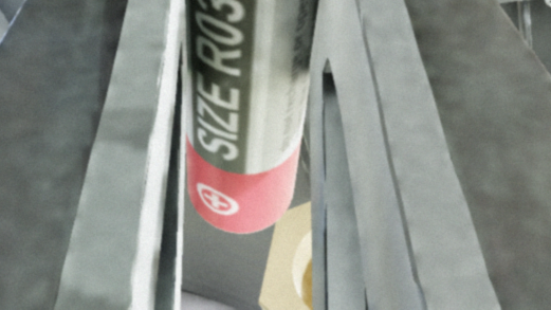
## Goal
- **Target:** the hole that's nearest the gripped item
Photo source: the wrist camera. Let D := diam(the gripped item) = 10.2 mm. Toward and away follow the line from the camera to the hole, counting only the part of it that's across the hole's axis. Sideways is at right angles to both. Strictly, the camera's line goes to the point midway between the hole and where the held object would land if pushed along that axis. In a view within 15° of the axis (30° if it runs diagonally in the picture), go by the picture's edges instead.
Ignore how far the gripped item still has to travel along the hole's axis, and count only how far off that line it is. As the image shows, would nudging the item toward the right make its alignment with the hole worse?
No
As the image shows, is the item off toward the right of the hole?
No
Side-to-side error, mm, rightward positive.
-6.6 mm
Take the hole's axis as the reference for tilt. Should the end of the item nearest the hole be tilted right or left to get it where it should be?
right
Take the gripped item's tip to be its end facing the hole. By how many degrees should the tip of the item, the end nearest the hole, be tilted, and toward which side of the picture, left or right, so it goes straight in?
14.5° to the right
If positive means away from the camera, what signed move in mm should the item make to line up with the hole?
+2.0 mm
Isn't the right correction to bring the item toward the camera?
No
